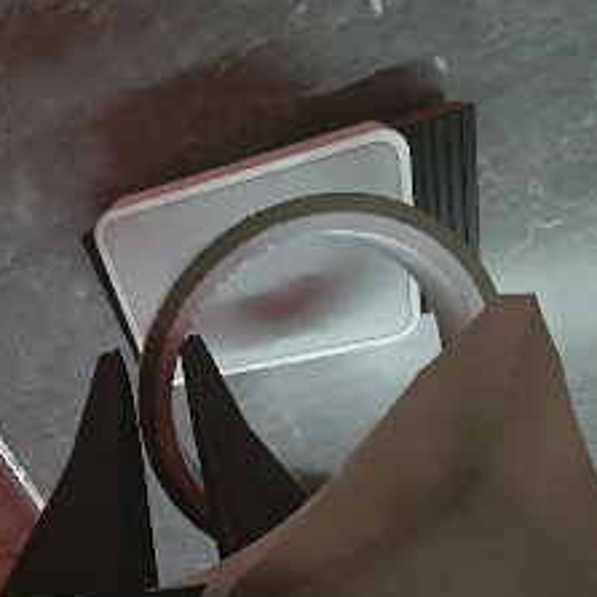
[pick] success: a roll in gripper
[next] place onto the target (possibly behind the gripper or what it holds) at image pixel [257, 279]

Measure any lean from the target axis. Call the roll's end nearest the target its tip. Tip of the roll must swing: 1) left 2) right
2
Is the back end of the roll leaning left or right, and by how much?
Right, 16°
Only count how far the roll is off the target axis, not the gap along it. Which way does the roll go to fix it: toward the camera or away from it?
Toward the camera, 13 mm.
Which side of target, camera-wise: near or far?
Far.
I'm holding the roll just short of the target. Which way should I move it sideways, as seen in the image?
Left.
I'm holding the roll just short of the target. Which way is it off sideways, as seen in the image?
Right.
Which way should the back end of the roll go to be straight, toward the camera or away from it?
Away from the camera, by 16°.
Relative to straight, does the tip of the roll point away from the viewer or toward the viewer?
away
